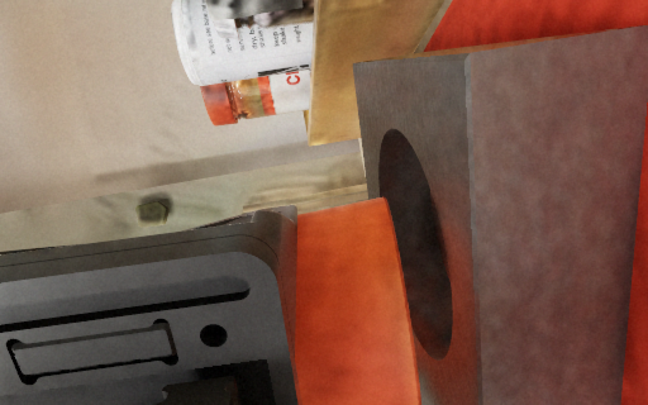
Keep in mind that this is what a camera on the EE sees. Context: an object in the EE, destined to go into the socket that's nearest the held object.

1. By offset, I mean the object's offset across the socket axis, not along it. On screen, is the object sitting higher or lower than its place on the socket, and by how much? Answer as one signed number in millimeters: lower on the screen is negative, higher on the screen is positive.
-20.9 mm
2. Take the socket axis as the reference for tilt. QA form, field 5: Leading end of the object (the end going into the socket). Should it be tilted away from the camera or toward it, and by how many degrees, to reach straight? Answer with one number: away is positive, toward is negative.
8°
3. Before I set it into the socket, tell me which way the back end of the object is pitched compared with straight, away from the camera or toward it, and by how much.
Away from the camera by 8°
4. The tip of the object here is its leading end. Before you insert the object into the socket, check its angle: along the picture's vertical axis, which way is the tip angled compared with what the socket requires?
Down
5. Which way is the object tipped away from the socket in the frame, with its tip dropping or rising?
dropping
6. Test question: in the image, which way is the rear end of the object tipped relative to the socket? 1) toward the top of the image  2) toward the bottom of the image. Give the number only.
1
